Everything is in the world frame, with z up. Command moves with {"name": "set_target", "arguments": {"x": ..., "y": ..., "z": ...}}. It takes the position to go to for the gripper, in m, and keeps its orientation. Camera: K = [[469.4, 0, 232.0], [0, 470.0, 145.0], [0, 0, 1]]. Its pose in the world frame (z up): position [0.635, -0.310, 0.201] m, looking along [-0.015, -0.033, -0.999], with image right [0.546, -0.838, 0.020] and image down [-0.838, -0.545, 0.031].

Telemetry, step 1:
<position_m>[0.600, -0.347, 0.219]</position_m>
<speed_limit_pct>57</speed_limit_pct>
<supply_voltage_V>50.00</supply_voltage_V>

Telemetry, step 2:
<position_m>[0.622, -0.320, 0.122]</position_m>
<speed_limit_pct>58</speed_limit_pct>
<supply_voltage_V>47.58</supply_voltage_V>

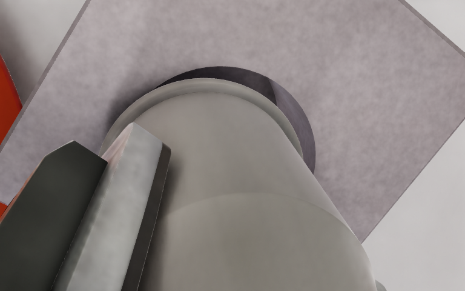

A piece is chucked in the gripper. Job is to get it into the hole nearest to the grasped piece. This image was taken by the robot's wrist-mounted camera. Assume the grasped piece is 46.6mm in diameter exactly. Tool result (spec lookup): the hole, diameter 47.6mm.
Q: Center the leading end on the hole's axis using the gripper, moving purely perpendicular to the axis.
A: {"name": "set_target", "arguments": {"x": 0.625, "y": -0.323, "z": 0.122}}
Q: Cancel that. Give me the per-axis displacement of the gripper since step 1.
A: [0.022, 0.027, -0.097]
